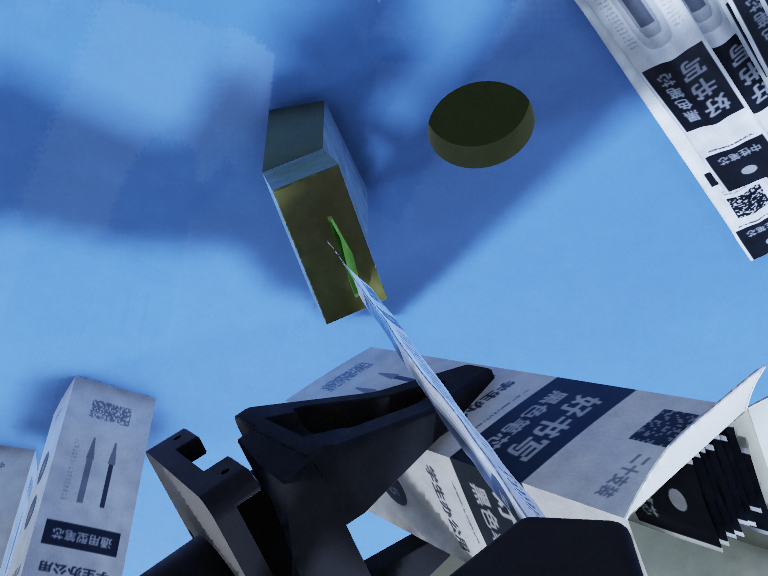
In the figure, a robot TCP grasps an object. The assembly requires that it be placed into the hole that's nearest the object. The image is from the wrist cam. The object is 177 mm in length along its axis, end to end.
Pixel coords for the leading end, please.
(348, 270)
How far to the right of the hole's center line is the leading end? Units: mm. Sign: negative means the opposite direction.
-0.6
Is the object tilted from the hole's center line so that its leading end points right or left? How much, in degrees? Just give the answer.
1.2° right
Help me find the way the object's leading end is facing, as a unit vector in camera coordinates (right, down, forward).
[-0.24, -0.30, 0.92]
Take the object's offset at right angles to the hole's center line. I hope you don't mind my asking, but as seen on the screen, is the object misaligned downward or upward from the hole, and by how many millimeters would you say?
Downward, 3.4 mm
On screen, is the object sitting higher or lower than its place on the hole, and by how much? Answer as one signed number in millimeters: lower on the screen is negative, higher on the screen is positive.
-3.4 mm
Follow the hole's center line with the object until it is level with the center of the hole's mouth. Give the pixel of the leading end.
(345, 265)
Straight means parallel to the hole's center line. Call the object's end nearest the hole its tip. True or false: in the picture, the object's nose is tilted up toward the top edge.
False
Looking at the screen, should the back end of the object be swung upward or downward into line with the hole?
downward
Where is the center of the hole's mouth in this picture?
(347, 256)
